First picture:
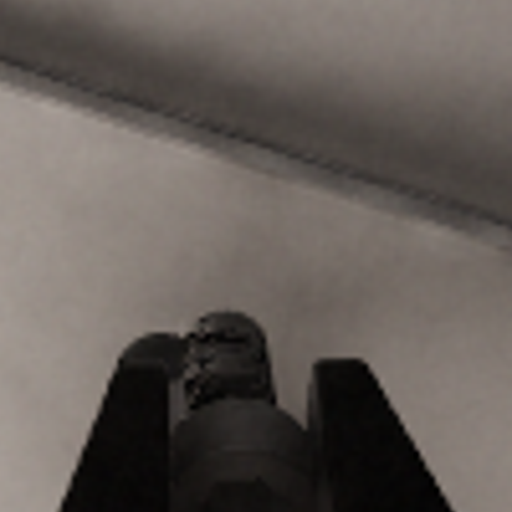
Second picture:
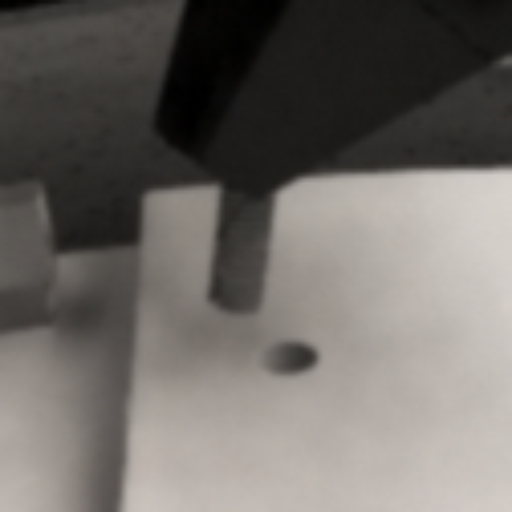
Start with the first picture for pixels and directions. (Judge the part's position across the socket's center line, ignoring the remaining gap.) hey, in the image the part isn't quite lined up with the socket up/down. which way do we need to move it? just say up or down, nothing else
down
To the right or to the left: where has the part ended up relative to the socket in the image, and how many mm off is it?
To the right, 5.8 mm
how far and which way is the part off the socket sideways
5.8 mm right
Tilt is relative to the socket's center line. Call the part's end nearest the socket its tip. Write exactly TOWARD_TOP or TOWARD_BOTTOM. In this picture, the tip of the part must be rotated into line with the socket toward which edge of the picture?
TOWARD_BOTTOM
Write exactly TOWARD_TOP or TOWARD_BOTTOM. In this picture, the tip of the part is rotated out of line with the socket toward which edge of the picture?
TOWARD_TOP
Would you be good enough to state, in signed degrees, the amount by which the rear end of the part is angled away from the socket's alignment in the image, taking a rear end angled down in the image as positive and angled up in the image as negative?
+13.2°
